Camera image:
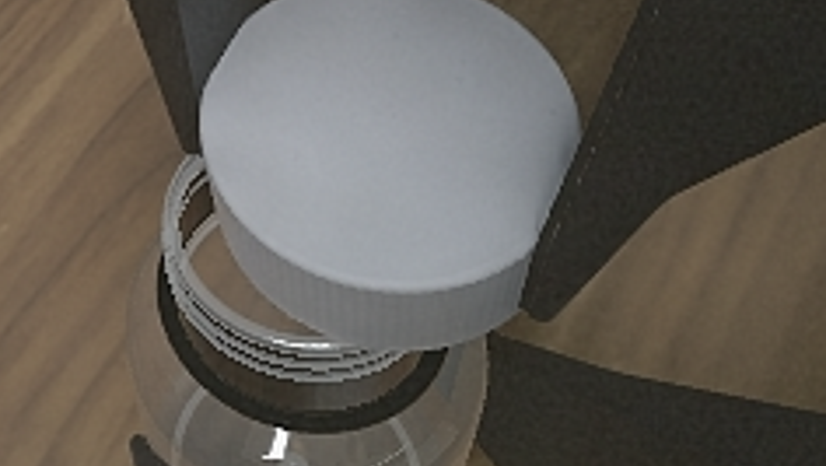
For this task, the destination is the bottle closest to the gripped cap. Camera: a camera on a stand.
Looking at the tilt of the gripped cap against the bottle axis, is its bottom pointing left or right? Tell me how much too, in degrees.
Right, 3°

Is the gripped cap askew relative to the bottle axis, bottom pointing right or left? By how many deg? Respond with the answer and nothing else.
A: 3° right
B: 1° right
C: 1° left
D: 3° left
A

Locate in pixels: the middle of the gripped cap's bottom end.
(383, 198)

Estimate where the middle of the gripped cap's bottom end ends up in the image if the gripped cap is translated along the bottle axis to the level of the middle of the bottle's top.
(381, 221)

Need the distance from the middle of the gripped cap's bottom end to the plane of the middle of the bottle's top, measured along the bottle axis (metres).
0.0051 m

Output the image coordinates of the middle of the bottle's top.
(301, 220)

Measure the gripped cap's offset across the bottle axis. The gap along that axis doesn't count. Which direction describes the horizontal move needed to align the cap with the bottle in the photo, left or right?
Left

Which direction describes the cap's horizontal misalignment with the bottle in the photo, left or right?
Right

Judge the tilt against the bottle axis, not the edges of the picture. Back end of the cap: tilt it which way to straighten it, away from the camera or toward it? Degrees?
Away from the camera, 8°

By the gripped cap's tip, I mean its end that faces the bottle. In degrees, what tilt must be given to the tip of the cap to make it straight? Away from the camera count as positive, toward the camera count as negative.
-8°

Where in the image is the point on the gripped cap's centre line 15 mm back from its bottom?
(384, 137)
